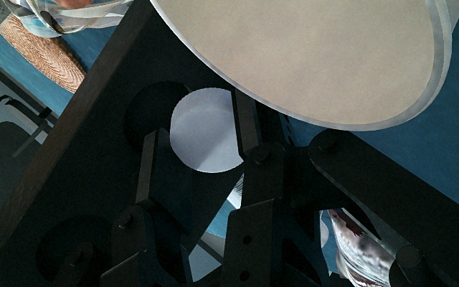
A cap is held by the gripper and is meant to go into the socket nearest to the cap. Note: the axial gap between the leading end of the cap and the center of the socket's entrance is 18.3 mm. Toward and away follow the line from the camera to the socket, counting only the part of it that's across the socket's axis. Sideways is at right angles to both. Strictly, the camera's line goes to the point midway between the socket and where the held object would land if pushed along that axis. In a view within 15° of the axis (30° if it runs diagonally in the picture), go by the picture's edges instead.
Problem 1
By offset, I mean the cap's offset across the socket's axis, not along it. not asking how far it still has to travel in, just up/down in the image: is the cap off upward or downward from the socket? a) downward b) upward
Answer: b
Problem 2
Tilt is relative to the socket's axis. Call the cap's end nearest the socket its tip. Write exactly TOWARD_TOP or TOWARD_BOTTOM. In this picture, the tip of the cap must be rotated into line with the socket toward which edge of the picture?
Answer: TOWARD_BOTTOM
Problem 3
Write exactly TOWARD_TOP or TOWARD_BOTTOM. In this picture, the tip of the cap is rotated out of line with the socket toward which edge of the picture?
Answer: TOWARD_TOP
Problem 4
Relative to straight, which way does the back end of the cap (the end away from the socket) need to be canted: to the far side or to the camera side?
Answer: Far side
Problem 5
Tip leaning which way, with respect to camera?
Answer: Away from the camera.
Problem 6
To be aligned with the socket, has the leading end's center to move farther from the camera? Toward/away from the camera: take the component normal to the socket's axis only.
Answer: No
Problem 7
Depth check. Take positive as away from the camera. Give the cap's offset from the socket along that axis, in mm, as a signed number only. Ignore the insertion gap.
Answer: +7.0
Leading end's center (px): (212, 123)
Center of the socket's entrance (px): (163, 121)
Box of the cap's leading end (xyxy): [171, 87, 253, 155]
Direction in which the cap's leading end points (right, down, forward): [-0.02, -0.59, 0.81]
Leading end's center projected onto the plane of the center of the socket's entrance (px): (192, 108)
